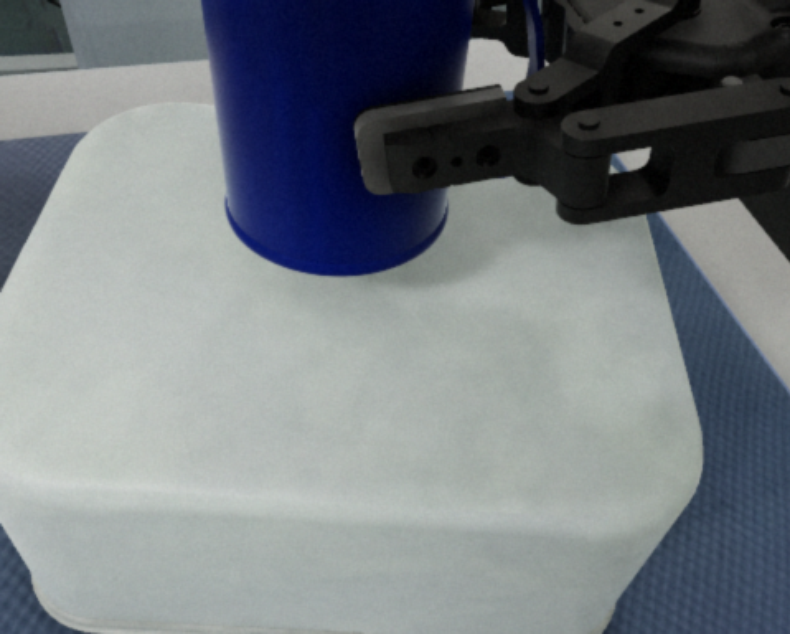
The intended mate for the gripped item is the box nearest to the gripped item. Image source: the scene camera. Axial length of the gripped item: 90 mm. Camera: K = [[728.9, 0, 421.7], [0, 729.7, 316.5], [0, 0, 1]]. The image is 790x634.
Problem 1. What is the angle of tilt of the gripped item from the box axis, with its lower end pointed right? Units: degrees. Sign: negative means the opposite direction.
1

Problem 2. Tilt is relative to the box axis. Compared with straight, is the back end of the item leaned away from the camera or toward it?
Away from the camera

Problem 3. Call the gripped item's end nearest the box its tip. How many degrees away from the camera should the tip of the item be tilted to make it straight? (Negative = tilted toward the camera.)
5°

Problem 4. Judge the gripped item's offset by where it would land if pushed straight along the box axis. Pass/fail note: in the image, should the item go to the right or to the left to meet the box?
To the right

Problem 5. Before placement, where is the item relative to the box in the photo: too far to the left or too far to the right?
It's too far to the left.
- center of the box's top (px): (357, 266)
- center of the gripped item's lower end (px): (338, 204)
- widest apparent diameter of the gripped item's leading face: 222 px
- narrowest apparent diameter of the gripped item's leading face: 134 px
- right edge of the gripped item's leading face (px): (447, 209)
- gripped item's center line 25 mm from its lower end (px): (338, 139)
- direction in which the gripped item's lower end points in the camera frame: [-0.09, 0.70, 0.71]
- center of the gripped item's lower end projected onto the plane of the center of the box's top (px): (336, 265)
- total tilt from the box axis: 5°
